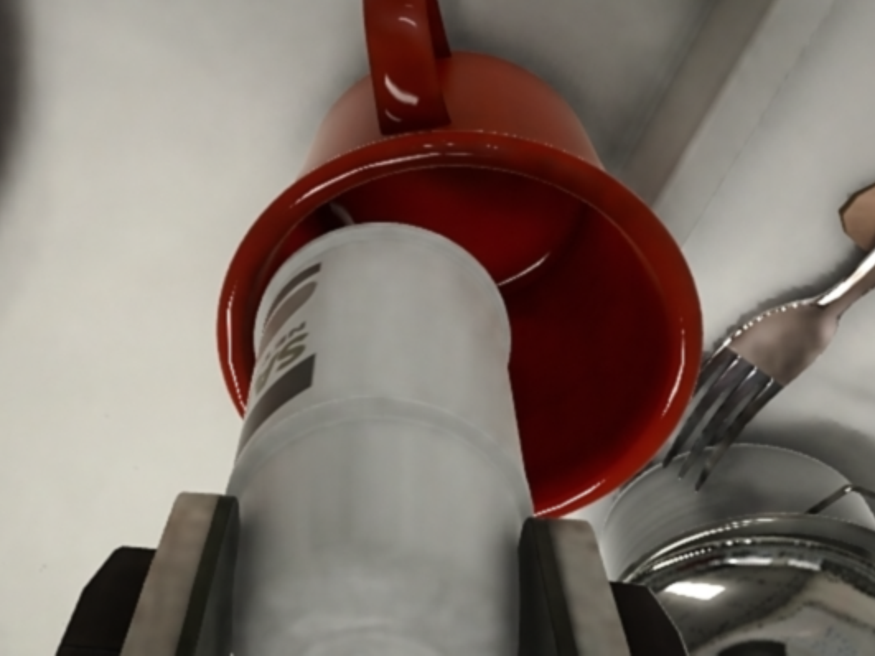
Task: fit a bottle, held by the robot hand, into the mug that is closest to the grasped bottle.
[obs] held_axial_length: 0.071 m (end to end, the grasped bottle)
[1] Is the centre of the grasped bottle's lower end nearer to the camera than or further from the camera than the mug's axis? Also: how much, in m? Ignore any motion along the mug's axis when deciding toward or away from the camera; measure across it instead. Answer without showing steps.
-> 0.008 m nearer

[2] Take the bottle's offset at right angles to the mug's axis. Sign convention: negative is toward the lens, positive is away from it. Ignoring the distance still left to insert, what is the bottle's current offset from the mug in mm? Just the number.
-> -8

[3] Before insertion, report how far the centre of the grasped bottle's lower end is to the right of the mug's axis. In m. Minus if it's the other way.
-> -0.014

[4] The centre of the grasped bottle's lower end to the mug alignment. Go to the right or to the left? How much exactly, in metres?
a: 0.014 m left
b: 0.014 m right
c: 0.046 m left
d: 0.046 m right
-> b

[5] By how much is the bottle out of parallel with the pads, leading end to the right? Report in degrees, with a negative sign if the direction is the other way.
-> 0

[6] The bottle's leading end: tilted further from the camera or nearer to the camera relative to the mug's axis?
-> Further

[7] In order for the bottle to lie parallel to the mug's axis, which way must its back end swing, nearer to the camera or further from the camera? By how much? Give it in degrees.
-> 7° further
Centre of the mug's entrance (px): [454, 363]
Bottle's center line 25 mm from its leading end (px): [380, 421]
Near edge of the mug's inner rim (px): [474, 166]
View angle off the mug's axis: 37°
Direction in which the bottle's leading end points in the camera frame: [0.02, -0.31, 0.95]
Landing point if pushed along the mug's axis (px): [384, 322]
